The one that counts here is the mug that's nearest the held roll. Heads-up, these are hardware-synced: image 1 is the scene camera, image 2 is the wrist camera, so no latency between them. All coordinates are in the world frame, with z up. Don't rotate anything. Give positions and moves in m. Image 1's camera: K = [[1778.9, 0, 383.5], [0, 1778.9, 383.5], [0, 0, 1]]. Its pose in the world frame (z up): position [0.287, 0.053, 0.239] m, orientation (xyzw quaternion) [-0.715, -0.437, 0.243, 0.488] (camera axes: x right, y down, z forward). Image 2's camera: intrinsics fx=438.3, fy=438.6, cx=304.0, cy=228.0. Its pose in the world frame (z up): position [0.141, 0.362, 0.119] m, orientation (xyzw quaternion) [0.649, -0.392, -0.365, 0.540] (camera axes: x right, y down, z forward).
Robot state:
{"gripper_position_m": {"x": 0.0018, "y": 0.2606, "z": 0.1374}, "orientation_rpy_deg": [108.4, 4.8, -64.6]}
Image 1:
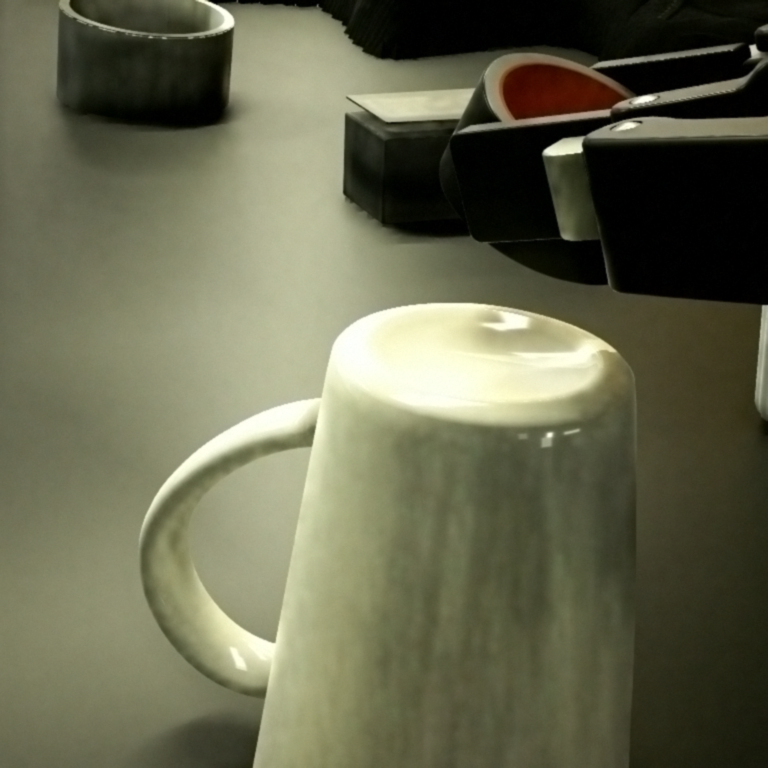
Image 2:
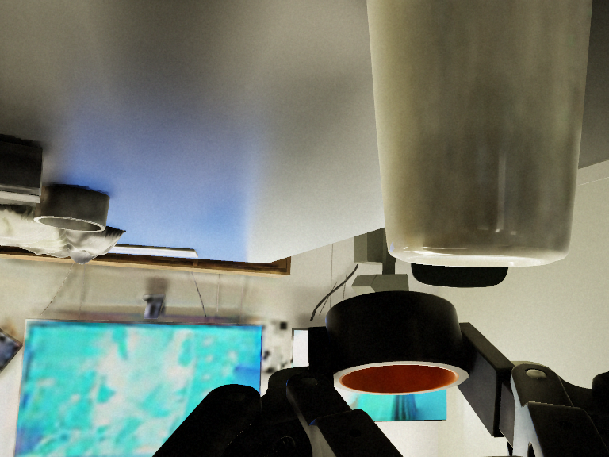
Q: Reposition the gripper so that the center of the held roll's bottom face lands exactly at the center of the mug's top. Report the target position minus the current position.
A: {"x": 0.0173, "y": -0.0228, "z": -0.0210}
